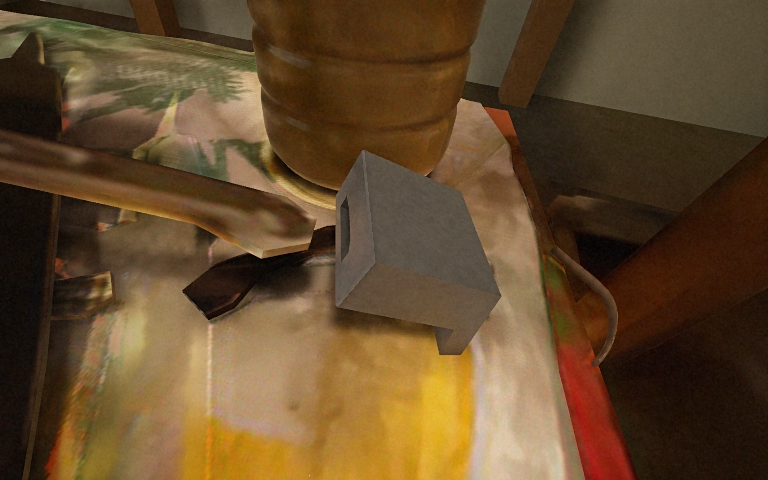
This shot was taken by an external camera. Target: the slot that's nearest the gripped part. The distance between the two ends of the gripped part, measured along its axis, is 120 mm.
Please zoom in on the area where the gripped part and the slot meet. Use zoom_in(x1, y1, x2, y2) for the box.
zoom_in(0, 0, 460, 460)
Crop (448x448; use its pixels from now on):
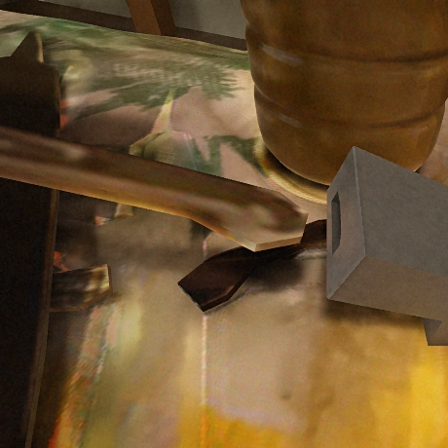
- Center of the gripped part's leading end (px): (307, 226)
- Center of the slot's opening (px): (336, 219)
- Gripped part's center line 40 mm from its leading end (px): (97, 182)
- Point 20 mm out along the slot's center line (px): (255, 194)
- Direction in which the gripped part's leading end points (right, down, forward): [0.91, 0.20, 0.37]
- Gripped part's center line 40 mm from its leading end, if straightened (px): (95, 166)
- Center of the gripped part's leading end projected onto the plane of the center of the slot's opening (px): (335, 235)
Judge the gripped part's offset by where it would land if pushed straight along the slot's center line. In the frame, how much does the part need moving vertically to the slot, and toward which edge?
3.7 mm, toward the top edge
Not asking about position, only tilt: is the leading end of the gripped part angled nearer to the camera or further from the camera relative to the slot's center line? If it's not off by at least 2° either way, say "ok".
Nearer
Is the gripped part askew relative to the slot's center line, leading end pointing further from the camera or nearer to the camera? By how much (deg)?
Nearer, 3°
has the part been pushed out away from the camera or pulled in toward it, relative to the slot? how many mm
pulled in toward the camera, 3.2 mm
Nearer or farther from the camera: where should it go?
farther
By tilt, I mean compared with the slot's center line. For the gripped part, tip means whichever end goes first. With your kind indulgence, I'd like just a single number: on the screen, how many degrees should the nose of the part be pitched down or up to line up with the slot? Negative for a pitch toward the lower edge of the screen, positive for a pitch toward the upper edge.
-4°
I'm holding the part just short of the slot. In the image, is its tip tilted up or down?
Up
